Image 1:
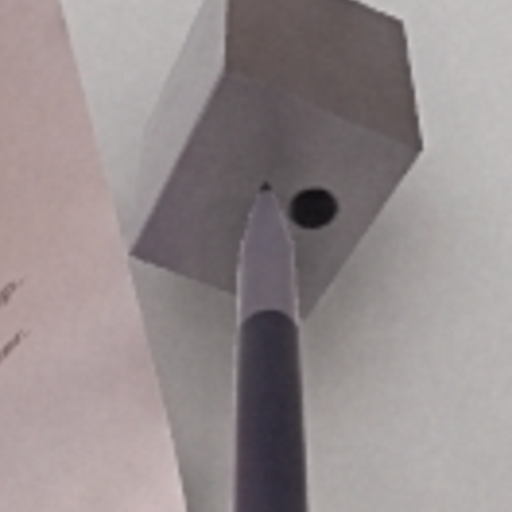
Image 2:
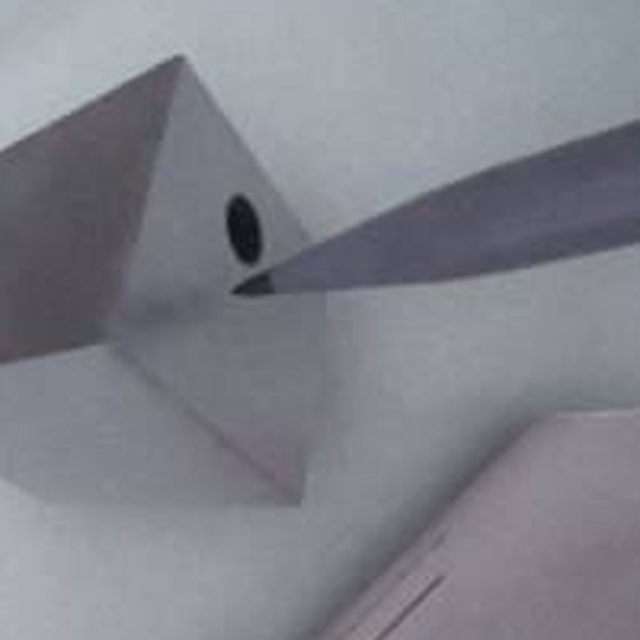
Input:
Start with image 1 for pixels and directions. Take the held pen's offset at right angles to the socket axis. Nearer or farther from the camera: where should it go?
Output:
farther
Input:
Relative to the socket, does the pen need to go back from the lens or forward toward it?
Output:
Back from the lens, 6.2 mm.
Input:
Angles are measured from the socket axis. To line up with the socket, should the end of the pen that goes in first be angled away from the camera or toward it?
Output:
toward
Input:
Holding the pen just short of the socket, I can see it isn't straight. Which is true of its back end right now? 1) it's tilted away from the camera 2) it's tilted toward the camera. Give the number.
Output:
2
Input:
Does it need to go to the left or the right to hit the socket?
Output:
right
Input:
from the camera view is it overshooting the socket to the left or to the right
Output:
to the left
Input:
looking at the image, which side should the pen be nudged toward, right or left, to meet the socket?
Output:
right
